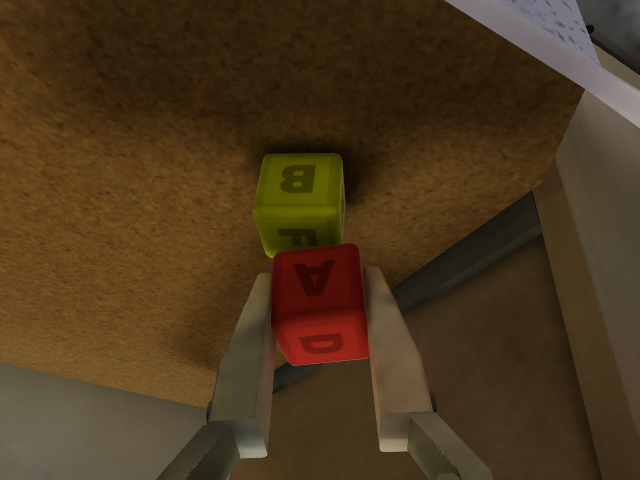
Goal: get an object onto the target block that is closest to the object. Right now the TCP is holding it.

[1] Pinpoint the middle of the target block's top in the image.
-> x=298, y=238

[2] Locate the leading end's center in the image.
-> x=321, y=270

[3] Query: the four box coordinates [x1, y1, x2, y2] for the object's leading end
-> [273, 239, 364, 297]

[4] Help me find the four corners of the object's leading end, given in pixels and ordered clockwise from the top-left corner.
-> x=273, y=250, x=356, y=239, x=364, y=288, x=291, y=297

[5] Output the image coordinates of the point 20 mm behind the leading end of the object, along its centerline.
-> x=322, y=311

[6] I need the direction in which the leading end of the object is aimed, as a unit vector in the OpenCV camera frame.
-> [-0.02, -0.75, 0.66]

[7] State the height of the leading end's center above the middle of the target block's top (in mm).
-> 8.7

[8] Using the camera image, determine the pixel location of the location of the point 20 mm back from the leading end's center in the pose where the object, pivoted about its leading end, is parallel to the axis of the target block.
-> x=317, y=313

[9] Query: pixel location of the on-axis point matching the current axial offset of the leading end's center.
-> x=296, y=256

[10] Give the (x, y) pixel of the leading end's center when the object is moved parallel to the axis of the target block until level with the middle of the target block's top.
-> x=323, y=253

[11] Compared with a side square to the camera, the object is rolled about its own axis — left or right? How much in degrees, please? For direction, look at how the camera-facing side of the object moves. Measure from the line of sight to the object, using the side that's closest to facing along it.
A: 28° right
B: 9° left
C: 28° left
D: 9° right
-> B

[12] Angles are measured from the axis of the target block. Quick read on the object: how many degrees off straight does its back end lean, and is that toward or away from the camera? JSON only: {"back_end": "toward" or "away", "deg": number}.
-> {"back_end": "toward", "deg": 6}

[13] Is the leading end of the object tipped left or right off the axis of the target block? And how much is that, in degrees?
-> 5° left

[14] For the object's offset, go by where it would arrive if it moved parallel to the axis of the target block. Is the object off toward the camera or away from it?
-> away

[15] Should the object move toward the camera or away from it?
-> toward

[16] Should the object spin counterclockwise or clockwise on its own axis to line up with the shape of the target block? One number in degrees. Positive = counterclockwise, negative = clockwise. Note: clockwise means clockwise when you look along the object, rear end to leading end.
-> -5
